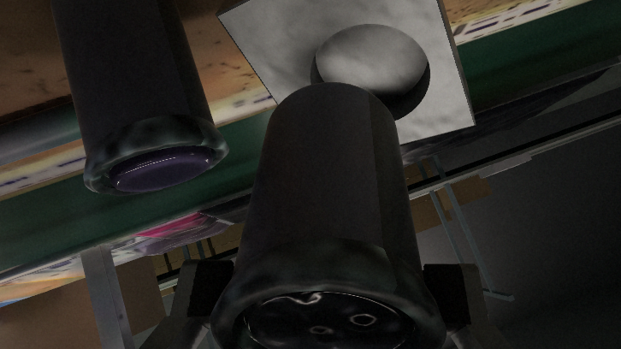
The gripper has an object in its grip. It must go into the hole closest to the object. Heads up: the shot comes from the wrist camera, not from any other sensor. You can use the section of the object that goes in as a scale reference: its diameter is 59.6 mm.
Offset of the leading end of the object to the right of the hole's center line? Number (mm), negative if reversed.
-14.5

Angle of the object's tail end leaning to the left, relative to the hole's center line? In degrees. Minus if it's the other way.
-5

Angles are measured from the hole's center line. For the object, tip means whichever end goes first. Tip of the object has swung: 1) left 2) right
1

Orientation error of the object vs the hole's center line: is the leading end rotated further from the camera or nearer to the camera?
Further

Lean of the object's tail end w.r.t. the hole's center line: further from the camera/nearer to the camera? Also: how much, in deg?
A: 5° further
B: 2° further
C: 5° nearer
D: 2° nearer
C

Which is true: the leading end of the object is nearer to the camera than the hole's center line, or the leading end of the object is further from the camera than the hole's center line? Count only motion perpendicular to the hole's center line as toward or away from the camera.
Further

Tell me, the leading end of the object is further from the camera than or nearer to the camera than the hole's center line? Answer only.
Further

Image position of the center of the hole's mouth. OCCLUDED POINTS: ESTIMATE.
[368, 80]

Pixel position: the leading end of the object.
[331, 135]

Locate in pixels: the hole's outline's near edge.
[377, 24]

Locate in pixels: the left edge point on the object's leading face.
[269, 131]

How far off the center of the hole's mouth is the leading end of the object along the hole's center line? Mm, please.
35.4 mm

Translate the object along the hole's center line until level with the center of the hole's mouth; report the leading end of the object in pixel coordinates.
[339, 90]

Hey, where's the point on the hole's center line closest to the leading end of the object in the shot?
[364, 125]
